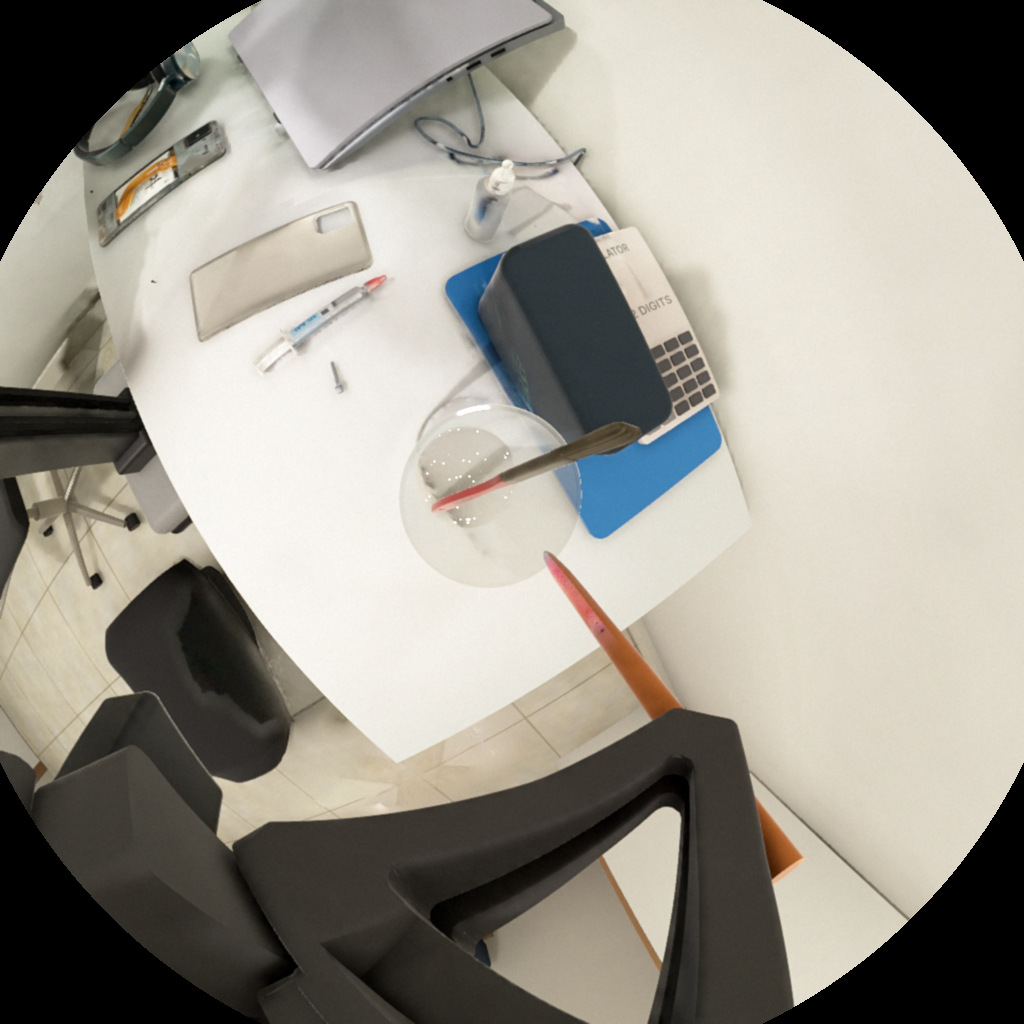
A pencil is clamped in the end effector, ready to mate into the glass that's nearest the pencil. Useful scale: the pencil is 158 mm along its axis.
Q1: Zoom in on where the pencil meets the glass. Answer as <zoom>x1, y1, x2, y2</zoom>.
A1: <zoom>310, 350, 700, 740</zoom>
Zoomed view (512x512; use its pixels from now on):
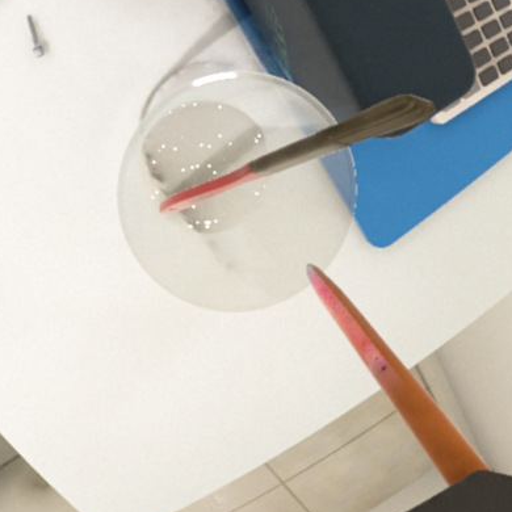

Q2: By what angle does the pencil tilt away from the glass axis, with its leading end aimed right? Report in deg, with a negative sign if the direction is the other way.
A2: 4

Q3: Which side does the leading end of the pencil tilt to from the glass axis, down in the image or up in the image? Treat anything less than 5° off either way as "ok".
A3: ok

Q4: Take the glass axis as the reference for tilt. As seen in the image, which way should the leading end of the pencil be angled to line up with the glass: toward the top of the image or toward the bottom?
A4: bottom

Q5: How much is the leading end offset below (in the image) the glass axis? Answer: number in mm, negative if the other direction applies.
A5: 25.8

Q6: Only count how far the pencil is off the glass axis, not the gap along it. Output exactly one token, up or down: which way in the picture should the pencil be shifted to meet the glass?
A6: up
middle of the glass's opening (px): (242, 195)
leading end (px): (308, 266)
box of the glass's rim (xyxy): [123, 78, 350, 307]
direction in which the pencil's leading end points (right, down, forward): [-0.17, -0.23, 0.96]
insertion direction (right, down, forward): [-0.23, -0.17, 0.96]

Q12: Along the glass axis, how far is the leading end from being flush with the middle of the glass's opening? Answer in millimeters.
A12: Unclear from nearly end-on: probably 0 to 6 mm. A look from the side would help.
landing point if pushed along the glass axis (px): (308, 265)
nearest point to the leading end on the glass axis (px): (242, 196)
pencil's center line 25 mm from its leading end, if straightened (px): (333, 287)
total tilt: 5°
